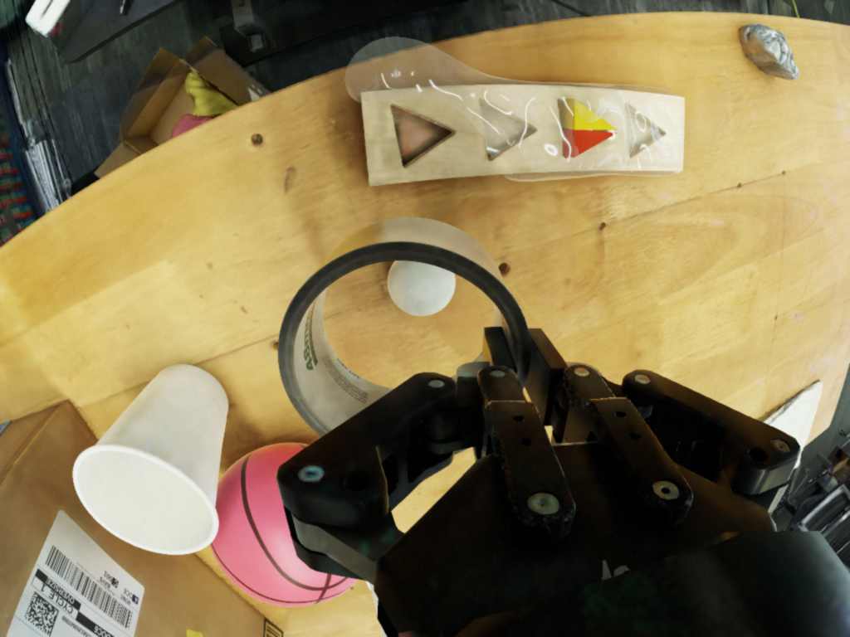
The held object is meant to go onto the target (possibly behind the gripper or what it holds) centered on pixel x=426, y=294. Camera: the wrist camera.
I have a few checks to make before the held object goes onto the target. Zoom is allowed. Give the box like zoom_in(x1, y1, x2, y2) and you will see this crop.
zoom_in(240, 150, 540, 450)
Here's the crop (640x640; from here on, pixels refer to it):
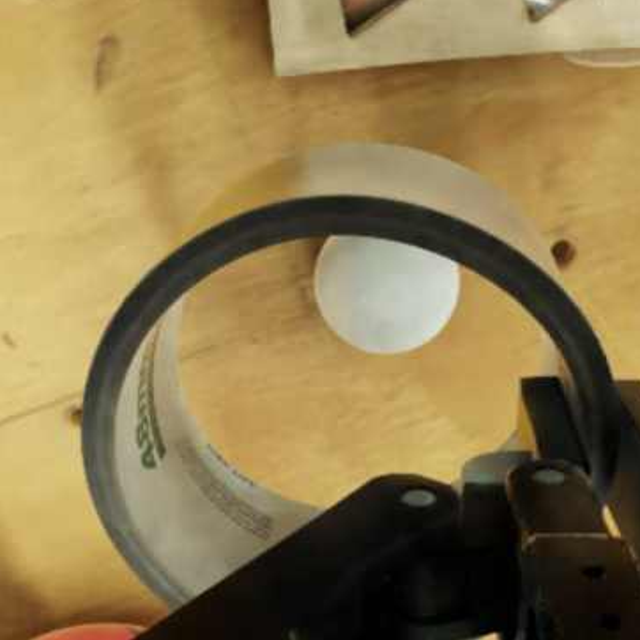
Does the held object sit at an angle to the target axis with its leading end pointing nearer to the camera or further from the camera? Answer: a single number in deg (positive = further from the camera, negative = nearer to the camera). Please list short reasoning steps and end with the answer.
Leading end at [354, 351]
30 mm back along its center line: [345, 412]
If it were straight, that would be at [374, 417]
The difference has a component of 14.1 px nearer to the camera
At about 4.79 px/mm, that's 14.1 / 4.79 = 2.9 mm
Its rear end leans asin(2.9 / 30) = 6° that way, so its leading end points further from the camera
Answer: 6
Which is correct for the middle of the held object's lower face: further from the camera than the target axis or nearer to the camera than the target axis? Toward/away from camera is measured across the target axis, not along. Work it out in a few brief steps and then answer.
Leading end at [354, 351], target at [398, 306]
Gap along the axis ≈ 40.1 mm
Pushed straight on, it lands at [334, 286]
Its miss has a component of 42.1 px nearer to the camera
Scale that way ≈ 3.65 px/mm
Offset = 42.1 / 3.65 = 11.5 mm
Answer: nearer
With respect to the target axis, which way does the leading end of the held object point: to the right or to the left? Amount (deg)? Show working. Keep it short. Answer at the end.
Leading end at [354, 351]
30 mm back along its center line: [345, 412]
If it were straight, that would be at [374, 417]
The difference has a component of 25.6 px to the left
At about 5.46 px/mm, that's 25.6 / 5.46 = 4.7 mm
Its rear end leans asin(4.7 / 30) = 9° that way, so its leading end points to the right
Answer: right, 9°
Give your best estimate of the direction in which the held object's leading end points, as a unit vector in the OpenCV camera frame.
[0.02, -0.38, 0.92]
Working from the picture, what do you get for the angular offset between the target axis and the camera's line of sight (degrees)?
24°
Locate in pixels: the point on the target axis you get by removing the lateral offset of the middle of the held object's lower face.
[429, 374]
